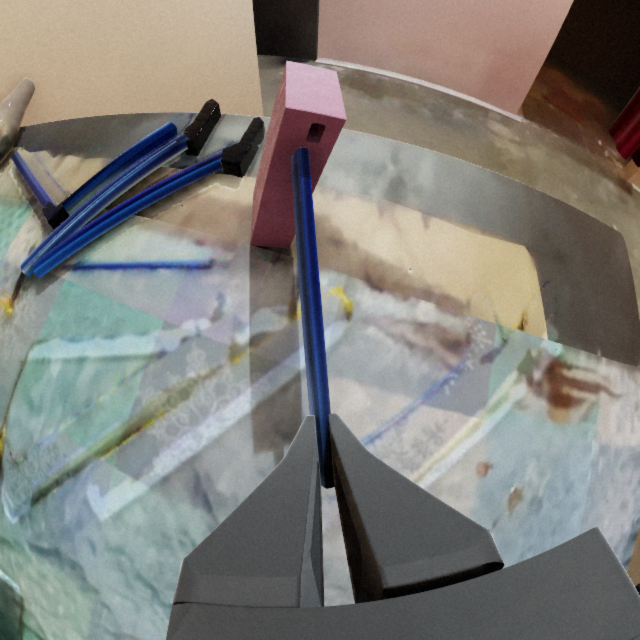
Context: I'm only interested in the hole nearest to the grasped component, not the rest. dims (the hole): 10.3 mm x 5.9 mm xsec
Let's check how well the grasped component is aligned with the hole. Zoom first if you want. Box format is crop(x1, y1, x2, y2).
crop(230, 50, 380, 200)
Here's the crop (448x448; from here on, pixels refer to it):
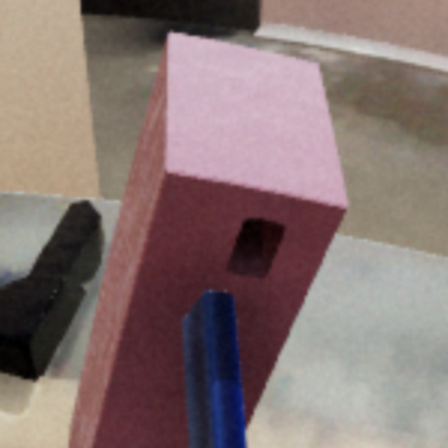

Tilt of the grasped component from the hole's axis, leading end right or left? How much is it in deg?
Left, 1°

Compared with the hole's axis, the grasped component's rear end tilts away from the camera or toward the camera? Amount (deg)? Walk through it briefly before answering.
Leading end at (207,307)
20 mm back along its center line: (217,433)
If it were straight, that would be at (211,412)
The difference has a component of 24.9 px away from the camera
At about 5.19 px/mm, that's 24.9 / 5.19 = 4.8 mm
Its rear end leans asin(4.8 / 20) = 14° that way, so its leading end points toward the camera
So: Away, 14°

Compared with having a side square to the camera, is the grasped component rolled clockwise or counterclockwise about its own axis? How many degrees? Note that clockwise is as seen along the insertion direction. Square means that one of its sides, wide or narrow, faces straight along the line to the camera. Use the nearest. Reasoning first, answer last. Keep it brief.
Across its leading end, its midline runs from (192,305) to (222,310)
Square to the camera, that would run from (191,309) to (224,306)
So it's rolled about 26° clockwise
So: Clockwise, 26°

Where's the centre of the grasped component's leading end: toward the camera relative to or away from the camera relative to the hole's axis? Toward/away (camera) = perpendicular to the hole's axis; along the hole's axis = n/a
Away

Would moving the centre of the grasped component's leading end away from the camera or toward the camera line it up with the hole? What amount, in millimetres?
Toward, 6.6 mm

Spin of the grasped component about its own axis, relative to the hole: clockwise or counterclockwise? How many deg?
Clockwise, 9°

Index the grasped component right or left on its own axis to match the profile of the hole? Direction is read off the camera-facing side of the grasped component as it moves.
Left
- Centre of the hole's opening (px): (255,248)
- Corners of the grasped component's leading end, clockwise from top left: (205,287), (236,293), (209,327), (179,322)
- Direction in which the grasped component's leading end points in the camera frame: [-0.08, -0.99, 0.10]
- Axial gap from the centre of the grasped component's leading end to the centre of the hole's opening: 4.5 mm
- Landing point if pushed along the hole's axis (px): (207,287)
